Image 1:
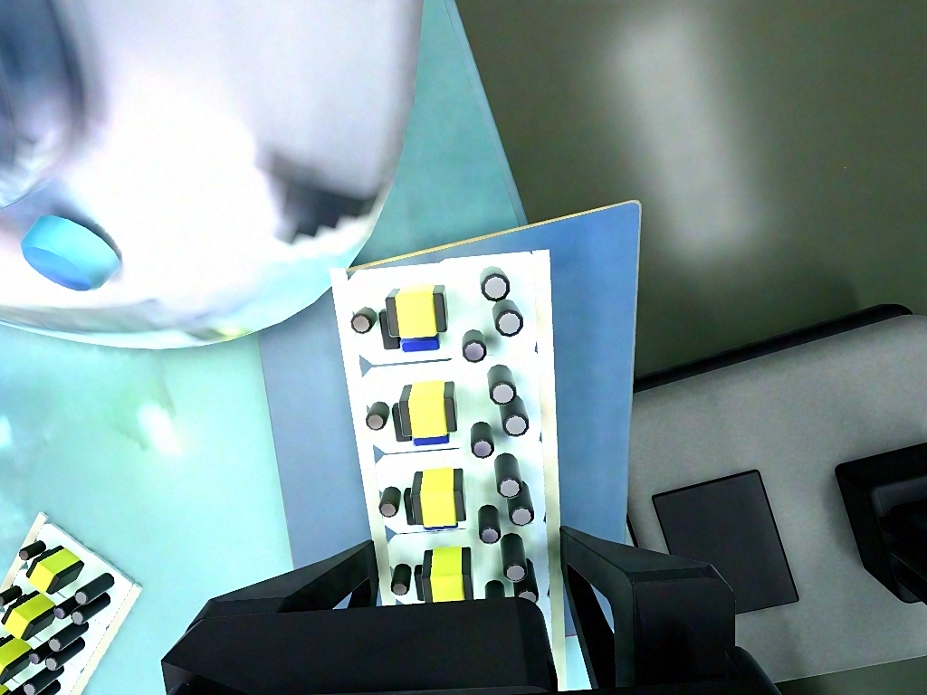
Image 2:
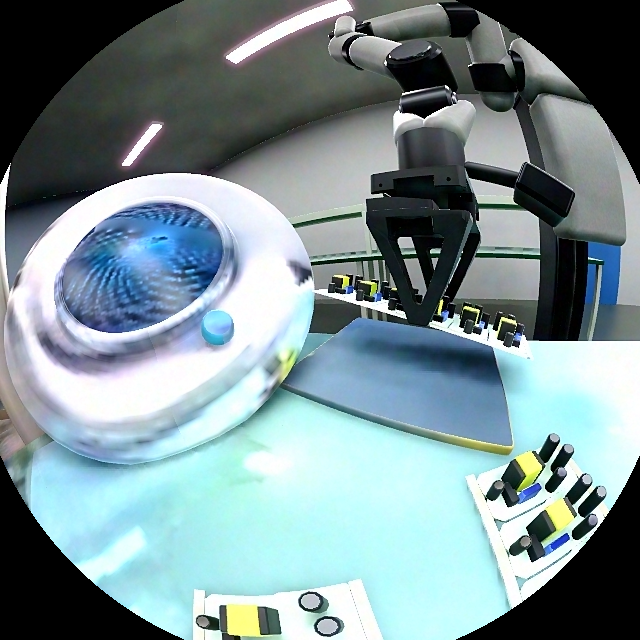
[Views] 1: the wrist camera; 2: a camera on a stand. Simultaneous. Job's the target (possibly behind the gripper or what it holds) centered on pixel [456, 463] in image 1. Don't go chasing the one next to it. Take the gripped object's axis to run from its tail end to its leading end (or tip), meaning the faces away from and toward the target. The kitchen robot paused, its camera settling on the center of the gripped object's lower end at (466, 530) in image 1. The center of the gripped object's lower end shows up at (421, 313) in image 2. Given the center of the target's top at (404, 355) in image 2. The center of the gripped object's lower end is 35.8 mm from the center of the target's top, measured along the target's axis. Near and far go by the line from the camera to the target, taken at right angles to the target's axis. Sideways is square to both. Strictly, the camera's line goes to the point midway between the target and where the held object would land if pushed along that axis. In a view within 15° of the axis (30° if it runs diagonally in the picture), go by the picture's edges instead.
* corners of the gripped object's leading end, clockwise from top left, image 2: (312, 292), (351, 287), (523, 337), (532, 361)
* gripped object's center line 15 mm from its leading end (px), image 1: (466, 560)
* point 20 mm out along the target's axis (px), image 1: (447, 481)
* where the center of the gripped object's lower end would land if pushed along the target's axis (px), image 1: (479, 490)
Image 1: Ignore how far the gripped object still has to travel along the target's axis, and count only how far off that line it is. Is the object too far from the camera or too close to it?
Too far from the camera, by 6.9 mm.
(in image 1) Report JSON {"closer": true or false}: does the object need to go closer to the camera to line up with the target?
{"closer": true}
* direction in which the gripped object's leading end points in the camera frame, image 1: [0.00, -0.28, 0.96]
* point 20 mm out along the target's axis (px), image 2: (404, 333)
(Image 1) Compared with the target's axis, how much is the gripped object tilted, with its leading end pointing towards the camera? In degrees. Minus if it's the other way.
5.7
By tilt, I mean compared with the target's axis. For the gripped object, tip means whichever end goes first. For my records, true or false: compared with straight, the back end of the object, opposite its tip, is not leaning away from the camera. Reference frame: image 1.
False
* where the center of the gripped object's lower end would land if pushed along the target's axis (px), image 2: (420, 353)
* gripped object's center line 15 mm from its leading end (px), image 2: (424, 295)
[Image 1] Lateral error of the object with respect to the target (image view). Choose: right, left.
Right
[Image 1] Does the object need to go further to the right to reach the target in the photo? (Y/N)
N
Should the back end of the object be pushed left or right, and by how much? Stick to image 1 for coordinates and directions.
Left, 12.1°
